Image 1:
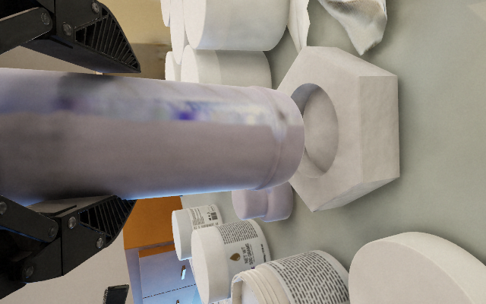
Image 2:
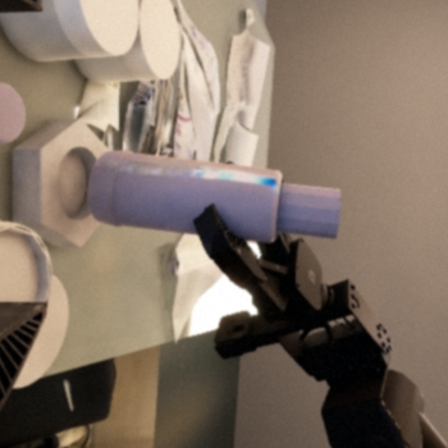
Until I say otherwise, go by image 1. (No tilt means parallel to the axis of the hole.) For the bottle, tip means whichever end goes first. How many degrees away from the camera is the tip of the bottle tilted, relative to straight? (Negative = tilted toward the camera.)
9°
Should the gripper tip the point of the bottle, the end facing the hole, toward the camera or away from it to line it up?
Toward the camera
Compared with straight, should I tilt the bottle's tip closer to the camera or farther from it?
Closer to the camera.
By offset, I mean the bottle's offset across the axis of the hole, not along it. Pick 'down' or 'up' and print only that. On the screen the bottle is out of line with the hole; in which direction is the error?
down
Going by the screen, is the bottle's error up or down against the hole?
The error is down on the screen.
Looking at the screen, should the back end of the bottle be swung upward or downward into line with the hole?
downward
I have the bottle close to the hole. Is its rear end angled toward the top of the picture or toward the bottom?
Top
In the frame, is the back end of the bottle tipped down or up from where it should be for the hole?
up
